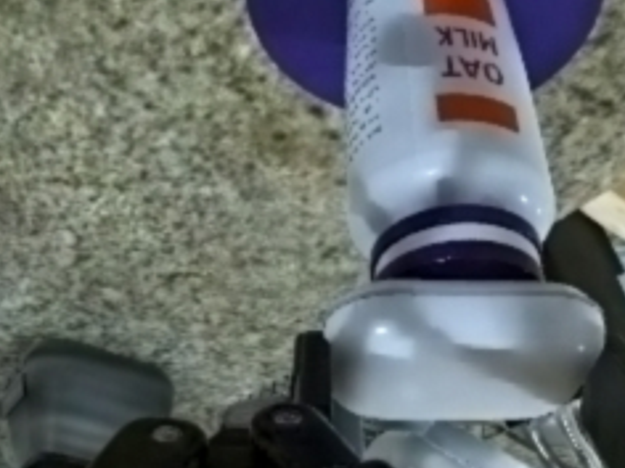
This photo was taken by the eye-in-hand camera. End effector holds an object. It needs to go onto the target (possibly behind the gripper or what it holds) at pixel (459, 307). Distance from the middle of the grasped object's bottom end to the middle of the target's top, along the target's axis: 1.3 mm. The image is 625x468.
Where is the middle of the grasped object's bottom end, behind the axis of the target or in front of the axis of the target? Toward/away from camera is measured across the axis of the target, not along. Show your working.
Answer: Leading end at (458, 318), target at (459, 307)
Gap along the axis ≈ 1.3 mm
Pushed straight on, it lands at (457, 312)
Its miss has a component of 5.4 px away from the viewer
Scale that way ≈ 2.22 px/mm
Offset = 5.4 / 2.22 = 2.4 mm
Answer: Behind
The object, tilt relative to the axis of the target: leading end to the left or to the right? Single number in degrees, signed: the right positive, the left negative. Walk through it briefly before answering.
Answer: Leading end at (458, 318)
10 mm back along its center line: (461, 358)
If it were straight, that would be at (462, 358)
The difference has a component of 0.8 px to the left
At about 4.63 px/mm, that's 0.8 / 4.63 = 0.2 mm
Its tail end leans asin(0.2 / 10) = 1° that way, so its leading end points to the right
Answer: 1
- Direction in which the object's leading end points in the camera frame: [0.02, -0.83, 0.55]
